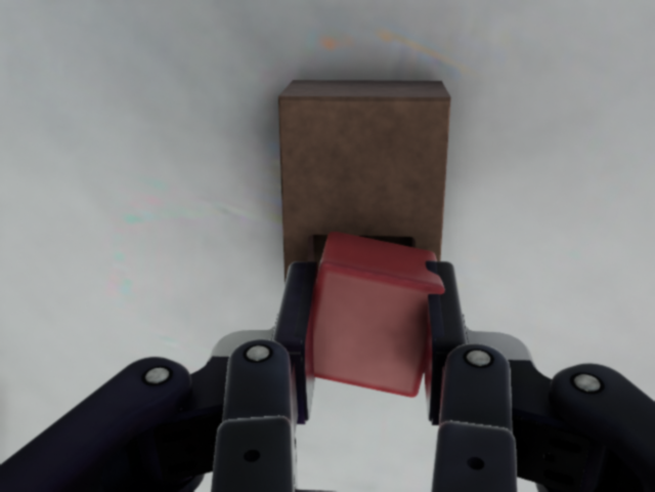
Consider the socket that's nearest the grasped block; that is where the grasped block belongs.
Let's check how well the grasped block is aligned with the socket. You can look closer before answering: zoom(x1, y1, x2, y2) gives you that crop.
zoom(260, 220, 480, 440)
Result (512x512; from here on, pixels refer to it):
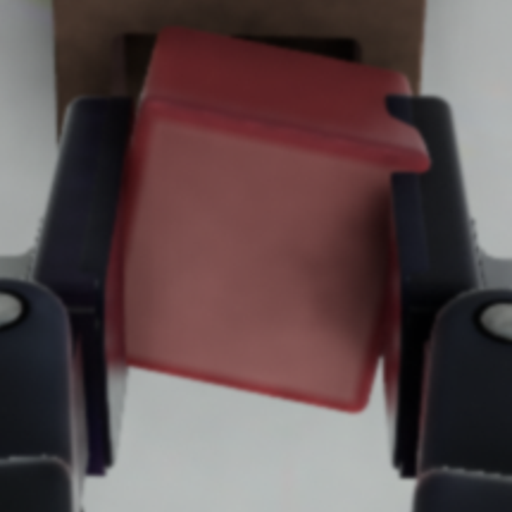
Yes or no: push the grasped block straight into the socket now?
No. Tilt the grasped block's rear end 5.7° further from the camera, pivoting on its leading end. Roll it 10.9° anticlockwise, as seen from its rear end. Shift the grasped block 3.1 mm to the left and 1.9 mm further from the camera. Then slide it straight in.
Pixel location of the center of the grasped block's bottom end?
(259, 161)
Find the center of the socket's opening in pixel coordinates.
(234, 149)
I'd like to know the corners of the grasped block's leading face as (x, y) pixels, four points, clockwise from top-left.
(161, 19), (409, 70), (352, 298), (115, 248)
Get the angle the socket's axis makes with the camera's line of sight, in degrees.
25.5°
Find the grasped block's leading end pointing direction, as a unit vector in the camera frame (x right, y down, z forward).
[0.07, -0.28, 0.96]
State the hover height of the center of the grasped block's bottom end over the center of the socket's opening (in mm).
6.9 mm
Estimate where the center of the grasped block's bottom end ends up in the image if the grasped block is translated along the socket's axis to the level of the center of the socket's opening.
(260, 137)
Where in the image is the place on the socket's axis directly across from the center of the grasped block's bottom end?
(232, 174)
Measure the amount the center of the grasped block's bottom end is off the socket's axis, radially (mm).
3.6 mm
